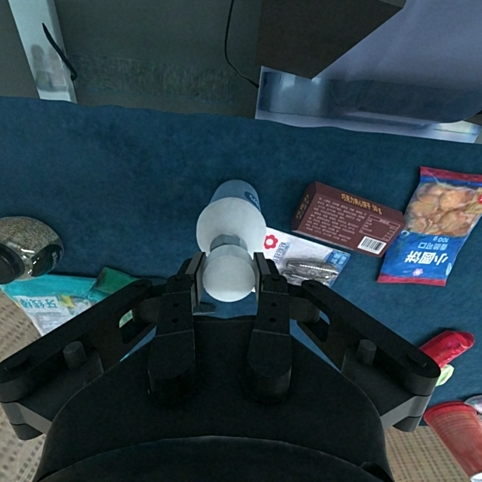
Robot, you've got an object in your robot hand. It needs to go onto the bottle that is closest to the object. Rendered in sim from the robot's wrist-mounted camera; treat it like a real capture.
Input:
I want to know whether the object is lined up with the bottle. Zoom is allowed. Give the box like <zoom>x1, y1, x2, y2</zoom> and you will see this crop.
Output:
<zoom>190, 220, 290, 320</zoom>
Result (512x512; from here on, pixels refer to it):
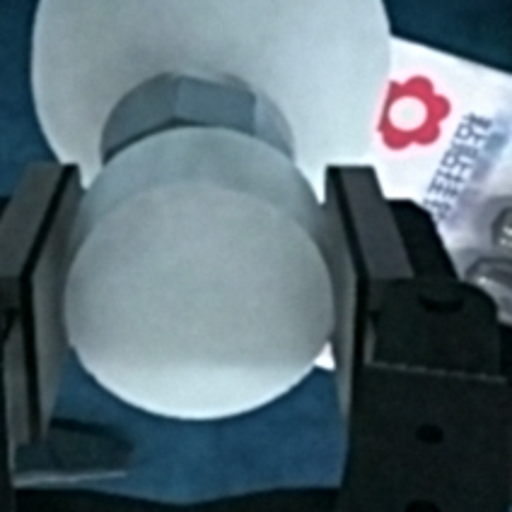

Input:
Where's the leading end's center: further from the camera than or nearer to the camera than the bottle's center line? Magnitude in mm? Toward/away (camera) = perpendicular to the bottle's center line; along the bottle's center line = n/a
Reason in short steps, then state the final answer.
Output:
Leading end at [200, 243], bottle at [190, 204]
Gap along the axis ≈ 10.4 mm
Pushed straight on, it lands at [205, 204]
Its miss has a component of 2.9 px nearer to the camera
Scale that way ≈ 5.54 px/mm
Offset = 2.9 / 5.54 = 0.5 mm
Answer: nearer, 0.5 mm

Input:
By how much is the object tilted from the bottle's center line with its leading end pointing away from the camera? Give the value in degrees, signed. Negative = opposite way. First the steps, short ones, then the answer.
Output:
If it were straight, the object would be seen about 35° from end-on
It's seen about 28° from end-on
Its rear end leans 35 - 28 = 7° nearer to the camera, so its leading end points further from the camera
Answer: 7

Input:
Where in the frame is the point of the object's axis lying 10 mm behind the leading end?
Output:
[200, 279]

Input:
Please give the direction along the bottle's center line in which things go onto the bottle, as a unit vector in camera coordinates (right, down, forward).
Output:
[0.02, -0.47, 0.88]

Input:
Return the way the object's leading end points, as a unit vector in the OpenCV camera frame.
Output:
[-0.04, -0.36, 0.93]

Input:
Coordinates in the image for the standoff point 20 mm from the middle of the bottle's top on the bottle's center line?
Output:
[178, 286]

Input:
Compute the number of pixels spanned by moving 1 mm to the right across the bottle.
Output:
6.6

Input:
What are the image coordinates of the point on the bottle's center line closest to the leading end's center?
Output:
[184, 244]

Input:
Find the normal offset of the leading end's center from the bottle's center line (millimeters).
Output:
2.4 mm

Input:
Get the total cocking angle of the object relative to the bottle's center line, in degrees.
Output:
8 degrees
